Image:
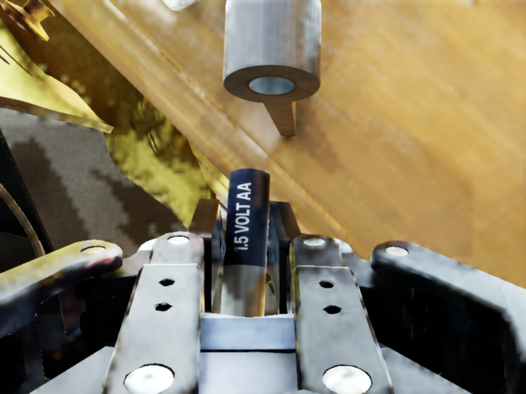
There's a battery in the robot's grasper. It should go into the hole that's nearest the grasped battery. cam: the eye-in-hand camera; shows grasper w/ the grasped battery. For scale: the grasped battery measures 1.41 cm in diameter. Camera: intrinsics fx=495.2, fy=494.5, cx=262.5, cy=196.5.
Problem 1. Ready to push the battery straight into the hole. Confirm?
Not yet. Swing the battery's tail end 3.3° further from the camera, pivoting on its leading end. Shift the battery 7 mm to the right and 6 mm nearer to the camera. Then push it straight in.
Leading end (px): [250, 173]
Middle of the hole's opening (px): [271, 86]
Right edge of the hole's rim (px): [294, 86]
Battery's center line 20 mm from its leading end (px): [246, 230]
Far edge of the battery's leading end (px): [250, 178]
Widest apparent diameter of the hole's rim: 45 px
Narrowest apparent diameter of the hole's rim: 18 px
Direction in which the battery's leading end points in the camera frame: [0.05, -0.97, 0.23]
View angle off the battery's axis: 73.8°
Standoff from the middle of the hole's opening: 30 mm
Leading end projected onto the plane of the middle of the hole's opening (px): [252, 91]
